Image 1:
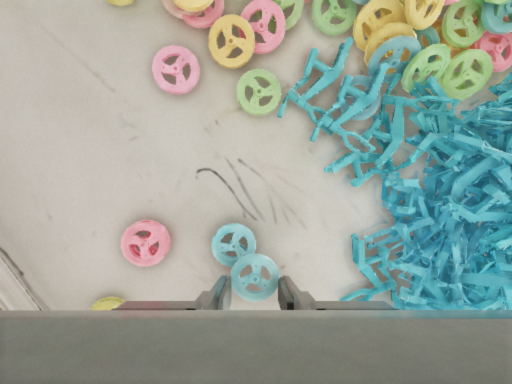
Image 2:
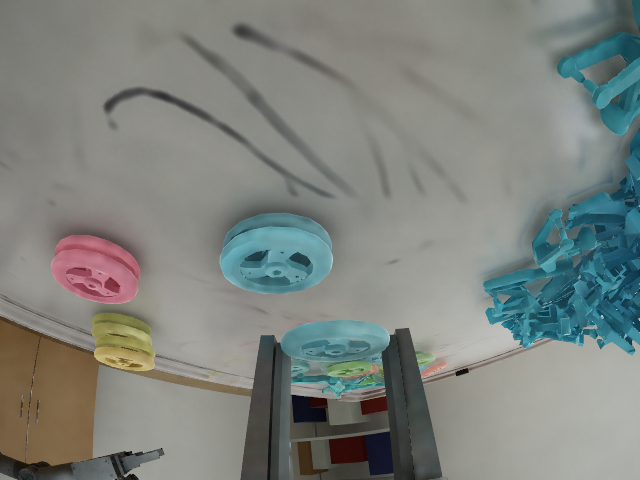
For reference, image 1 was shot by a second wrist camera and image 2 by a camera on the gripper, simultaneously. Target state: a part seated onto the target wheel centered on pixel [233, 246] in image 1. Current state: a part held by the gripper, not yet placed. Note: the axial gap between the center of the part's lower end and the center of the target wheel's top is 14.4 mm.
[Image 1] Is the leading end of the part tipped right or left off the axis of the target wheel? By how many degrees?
Right, 3.9°
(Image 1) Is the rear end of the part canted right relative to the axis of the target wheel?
No
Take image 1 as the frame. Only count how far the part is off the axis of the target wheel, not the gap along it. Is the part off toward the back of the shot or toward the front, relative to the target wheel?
Toward the back
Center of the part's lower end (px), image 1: [254, 275]
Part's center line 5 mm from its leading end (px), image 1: [255, 279]
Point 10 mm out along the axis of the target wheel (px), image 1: [233, 251]
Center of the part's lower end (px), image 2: [334, 335]
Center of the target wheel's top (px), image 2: [276, 272]
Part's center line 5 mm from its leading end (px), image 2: [335, 352]
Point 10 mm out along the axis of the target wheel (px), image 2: [277, 307]
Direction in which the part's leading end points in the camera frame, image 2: [-0.03, -0.83, 0.56]
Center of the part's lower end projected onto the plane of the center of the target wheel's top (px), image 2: [329, 290]
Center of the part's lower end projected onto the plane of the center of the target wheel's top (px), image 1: [253, 266]
